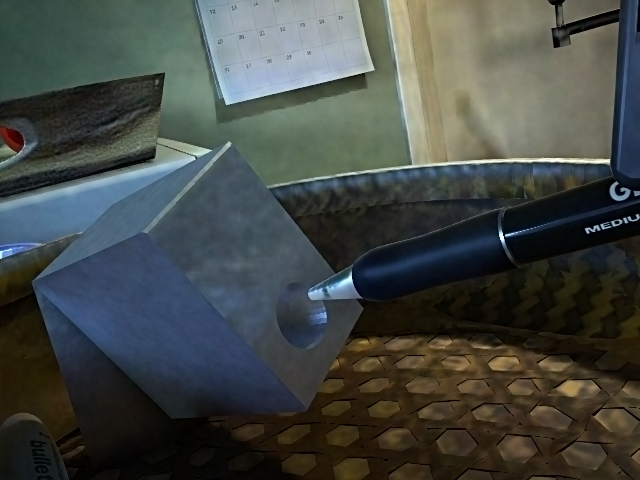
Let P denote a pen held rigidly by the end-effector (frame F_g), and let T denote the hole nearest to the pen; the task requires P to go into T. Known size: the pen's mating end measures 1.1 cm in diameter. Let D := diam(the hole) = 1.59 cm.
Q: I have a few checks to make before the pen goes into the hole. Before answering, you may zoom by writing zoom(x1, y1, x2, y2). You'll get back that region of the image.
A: zoom(180, 100, 510, 430)
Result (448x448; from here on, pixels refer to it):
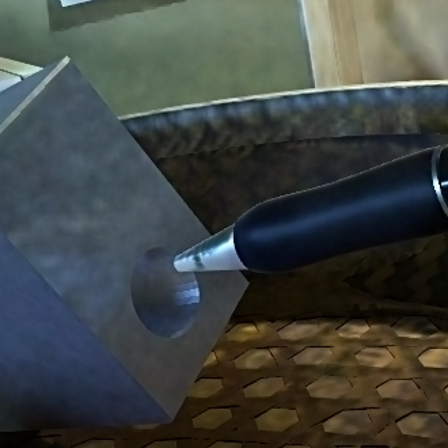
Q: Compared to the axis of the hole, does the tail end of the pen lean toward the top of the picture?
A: yes
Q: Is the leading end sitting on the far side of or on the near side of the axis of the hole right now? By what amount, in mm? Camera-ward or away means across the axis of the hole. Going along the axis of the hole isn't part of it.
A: 5 mm to the near side
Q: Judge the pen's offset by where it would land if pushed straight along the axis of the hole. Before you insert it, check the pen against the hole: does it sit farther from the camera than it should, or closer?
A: Closer
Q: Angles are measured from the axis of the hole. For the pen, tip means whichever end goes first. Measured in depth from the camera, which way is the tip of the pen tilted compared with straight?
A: Toward the camera
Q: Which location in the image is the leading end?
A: (179, 263)
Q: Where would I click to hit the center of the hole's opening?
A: (166, 292)
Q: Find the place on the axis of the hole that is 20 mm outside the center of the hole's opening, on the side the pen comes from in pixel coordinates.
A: (251, 274)
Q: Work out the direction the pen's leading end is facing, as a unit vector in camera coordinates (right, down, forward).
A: [-0.75, 0.26, 0.61]
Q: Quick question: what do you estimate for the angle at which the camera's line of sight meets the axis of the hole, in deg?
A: 43
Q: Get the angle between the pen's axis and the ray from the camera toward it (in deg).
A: 50
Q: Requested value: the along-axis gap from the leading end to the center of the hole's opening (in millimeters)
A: 10
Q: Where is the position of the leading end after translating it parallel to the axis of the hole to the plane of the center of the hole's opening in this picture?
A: (139, 273)
